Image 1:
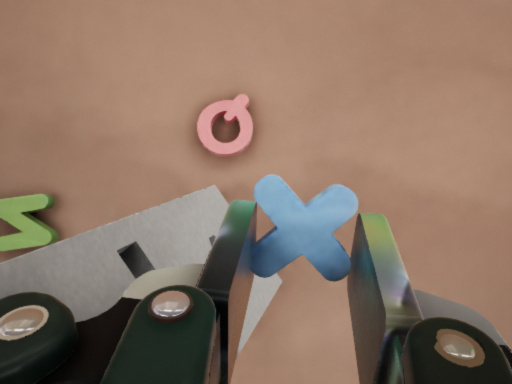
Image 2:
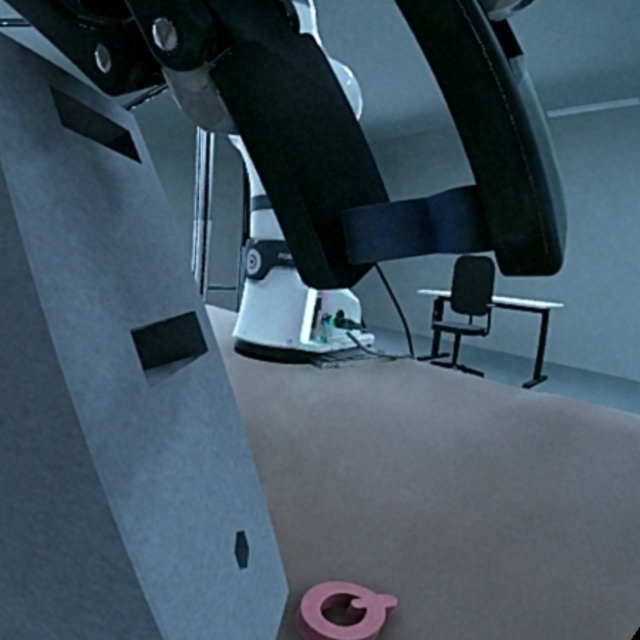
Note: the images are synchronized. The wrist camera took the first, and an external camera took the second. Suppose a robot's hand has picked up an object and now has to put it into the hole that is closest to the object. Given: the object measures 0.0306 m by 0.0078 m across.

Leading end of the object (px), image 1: (253, 267)
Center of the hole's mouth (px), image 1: (156, 289)
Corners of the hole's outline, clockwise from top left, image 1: (116, 250), (136, 241), (194, 326), (179, 343)
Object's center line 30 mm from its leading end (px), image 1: (345, 188)
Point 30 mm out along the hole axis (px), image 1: (230, 238)
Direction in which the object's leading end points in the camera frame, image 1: [-0.74, 0.66, 0.13]
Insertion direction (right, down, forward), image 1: [-0.76, 0.55, 0.34]
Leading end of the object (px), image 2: (345, 237)
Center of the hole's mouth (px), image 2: (176, 342)
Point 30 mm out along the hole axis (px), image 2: (333, 288)
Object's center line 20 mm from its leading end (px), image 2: (465, 220)
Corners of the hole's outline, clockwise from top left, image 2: (129, 329), (195, 310), (208, 351), (149, 389)
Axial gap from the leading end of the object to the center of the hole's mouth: 34.2 mm
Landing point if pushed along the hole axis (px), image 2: (145, 312)
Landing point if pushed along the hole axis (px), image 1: (161, 325)
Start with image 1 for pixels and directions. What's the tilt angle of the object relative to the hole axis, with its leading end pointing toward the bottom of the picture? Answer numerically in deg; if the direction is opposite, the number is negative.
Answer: 7.0
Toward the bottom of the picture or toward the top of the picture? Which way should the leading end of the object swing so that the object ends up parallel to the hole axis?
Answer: Up
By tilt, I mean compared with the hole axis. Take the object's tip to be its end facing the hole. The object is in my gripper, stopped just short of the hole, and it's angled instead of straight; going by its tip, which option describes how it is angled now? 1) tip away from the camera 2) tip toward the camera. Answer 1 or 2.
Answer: 2
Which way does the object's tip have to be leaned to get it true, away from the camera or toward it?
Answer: Away
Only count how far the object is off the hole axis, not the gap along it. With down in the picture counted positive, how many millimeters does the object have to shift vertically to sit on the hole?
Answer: -9.4 mm
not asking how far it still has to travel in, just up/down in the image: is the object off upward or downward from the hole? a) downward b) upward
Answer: a
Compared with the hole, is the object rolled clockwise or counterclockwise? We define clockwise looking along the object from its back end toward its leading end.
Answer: Counterclockwise
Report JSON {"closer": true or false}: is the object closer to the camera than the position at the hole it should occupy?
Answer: {"closer": true}
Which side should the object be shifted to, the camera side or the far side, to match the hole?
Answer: The far side, 6.0 mm.
